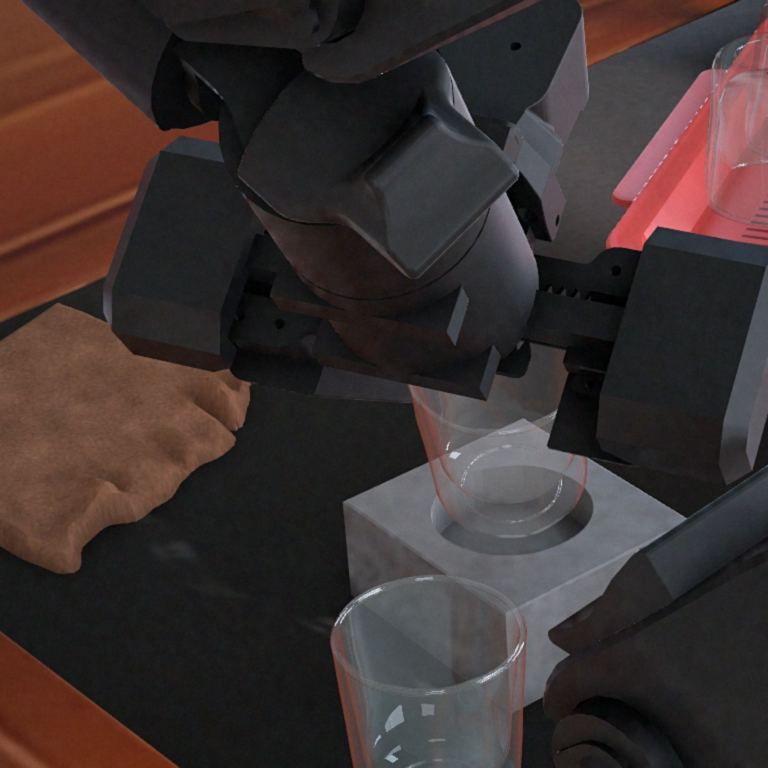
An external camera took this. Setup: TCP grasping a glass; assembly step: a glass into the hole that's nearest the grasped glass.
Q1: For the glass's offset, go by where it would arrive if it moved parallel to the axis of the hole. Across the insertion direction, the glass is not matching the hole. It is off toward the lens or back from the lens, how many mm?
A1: Back from the lens, 1 mm.

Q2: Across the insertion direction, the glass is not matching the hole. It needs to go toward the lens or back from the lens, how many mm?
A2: Toward the lens, 1 mm.

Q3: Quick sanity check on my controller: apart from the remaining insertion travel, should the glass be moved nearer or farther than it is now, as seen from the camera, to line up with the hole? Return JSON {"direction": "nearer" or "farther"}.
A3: {"direction": "nearer"}

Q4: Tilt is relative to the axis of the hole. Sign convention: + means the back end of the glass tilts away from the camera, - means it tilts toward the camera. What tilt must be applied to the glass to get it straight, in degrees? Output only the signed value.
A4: +17.6

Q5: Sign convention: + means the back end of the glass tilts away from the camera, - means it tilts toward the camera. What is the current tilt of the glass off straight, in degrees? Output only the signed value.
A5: -17.6

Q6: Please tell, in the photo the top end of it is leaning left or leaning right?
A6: left

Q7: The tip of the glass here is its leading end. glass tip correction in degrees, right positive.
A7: -2.2

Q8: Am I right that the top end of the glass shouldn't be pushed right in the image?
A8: No
